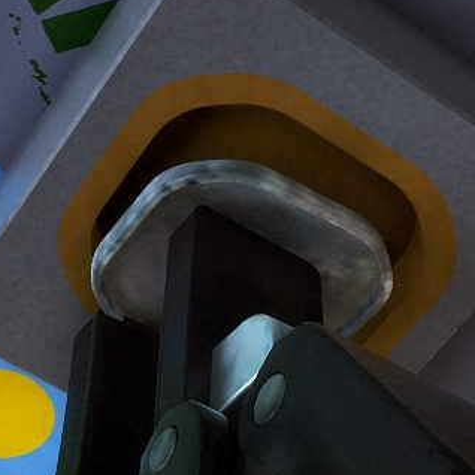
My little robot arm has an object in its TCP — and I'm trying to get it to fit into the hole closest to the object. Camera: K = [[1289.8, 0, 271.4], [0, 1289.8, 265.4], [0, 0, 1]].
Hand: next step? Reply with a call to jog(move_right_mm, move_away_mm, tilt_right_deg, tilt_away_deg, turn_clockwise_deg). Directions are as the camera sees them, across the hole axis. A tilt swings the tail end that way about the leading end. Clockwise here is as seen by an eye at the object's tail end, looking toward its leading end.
jog(2.5, 0.1, -2, -13, 0)
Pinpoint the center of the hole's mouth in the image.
[259, 252]
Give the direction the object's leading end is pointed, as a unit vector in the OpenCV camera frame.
[-0.08, -0.68, 0.73]
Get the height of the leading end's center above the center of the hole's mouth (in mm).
4 mm
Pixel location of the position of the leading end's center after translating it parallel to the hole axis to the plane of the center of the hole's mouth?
[241, 252]
